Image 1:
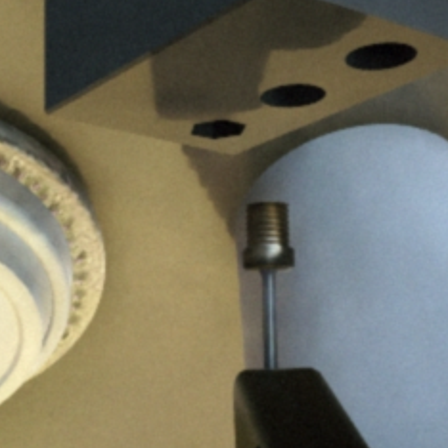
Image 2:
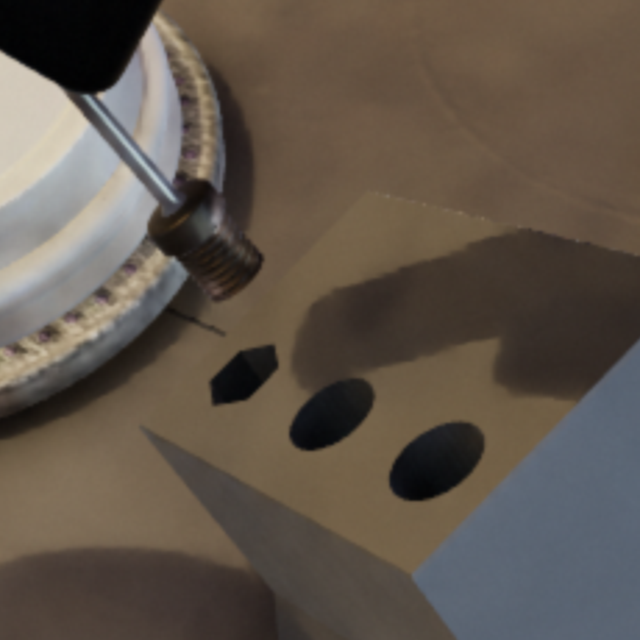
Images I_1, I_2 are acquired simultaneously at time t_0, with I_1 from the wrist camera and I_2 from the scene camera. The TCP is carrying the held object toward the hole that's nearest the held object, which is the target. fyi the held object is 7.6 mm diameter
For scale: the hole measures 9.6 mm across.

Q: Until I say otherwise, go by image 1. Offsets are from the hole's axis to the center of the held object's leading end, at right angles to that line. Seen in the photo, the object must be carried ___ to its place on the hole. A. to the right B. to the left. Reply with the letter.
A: A
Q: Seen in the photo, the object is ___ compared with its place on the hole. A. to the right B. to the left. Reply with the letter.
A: B
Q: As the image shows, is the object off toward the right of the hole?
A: No
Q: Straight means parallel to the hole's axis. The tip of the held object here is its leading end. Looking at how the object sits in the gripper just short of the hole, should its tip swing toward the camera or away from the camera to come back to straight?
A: Its tip should swing 6° away from the camera.
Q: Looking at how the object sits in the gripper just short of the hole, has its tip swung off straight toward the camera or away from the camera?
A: Its tip has swung 6° toward the camera.
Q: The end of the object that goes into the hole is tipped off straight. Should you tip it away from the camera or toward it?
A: away
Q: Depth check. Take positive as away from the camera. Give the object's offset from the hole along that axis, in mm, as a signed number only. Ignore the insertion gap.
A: +2.3
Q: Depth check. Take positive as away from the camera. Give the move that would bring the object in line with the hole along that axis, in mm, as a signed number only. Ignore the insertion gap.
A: -2.3
